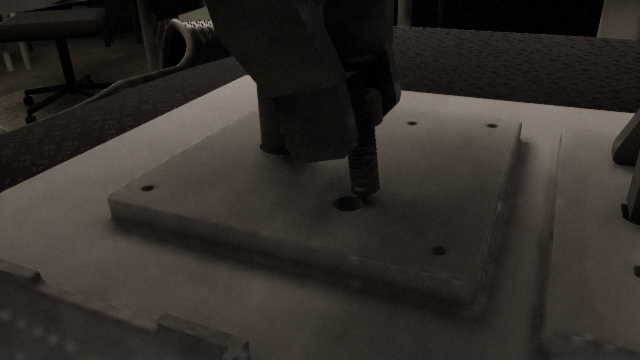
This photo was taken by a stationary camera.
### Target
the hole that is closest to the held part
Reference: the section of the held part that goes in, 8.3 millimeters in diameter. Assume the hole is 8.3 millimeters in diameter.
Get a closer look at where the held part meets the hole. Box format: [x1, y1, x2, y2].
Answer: [310, 120, 430, 240]
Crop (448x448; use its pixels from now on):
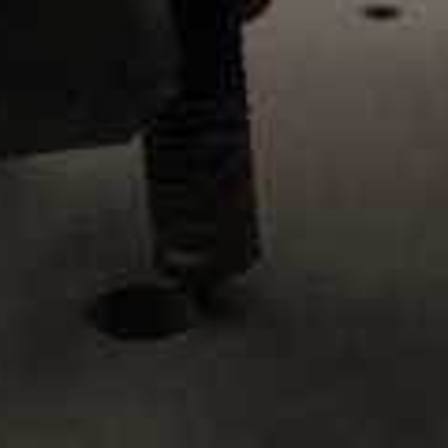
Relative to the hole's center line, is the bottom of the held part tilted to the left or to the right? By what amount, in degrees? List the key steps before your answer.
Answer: Bottom at [207, 260]
10 mm back along its center line: [195, 140]
If it were straight, that would be at [209, 141]
The difference has a component of 13.3 px to the left
At about 13.47 px/mm, that's 13.3 / 13.47 = 1.0 mm
Its top leans asin(1.0 / 10) = 6° that way, so its bottom points to the right
Answer: right, 6°
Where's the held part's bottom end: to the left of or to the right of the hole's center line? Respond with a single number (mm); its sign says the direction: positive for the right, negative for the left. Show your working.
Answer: Bottom at [207, 260], hole at [141, 311]
Gap along the axis ≈ 3.0 mm
Pushed straight in, it lands at [207, 294]
Its miss has a component of 65.4 px to the right
Scale that way ≈ 13.04 px/mm
Offset = 65.4 / 13.04 = 5.0 mm
Answer: 5.0
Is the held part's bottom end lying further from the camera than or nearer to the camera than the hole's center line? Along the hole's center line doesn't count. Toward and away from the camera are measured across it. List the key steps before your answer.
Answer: Bottom at [207, 260], hole at [141, 311]
Gap along the axis ≈ 3.0 mm
Pushed straight in, it lands at [207, 294]
Its miss has a component of 17.7 px further from the camera
Scale that way ≈ 6.33 px/mm
Offset = 17.7 / 6.33 = 2.8 mm
Answer: further
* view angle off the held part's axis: 64°
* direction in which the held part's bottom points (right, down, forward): [0.12, 0.90, 0.41]
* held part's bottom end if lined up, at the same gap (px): [141, 277]
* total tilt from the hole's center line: 6°
